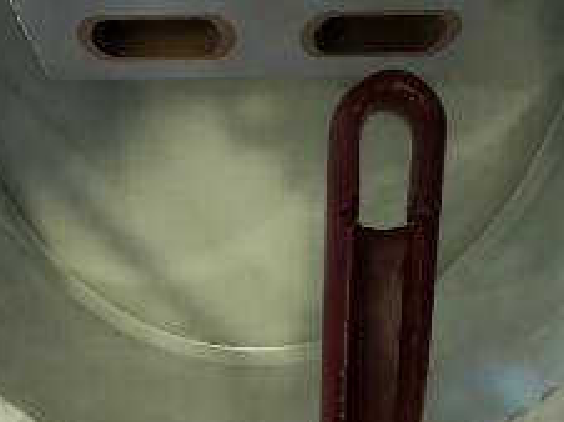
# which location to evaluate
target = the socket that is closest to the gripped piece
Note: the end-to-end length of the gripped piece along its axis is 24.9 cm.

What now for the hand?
Move the gripped piece 2.1 mm to the left and 4.4 mm away from the viewer. Then push it straight in.

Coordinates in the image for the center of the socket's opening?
[379, 35]

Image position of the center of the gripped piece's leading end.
[390, 72]

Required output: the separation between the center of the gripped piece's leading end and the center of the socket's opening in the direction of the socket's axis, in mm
7.8 mm

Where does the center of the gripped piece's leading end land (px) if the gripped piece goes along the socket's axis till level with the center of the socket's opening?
[392, 19]
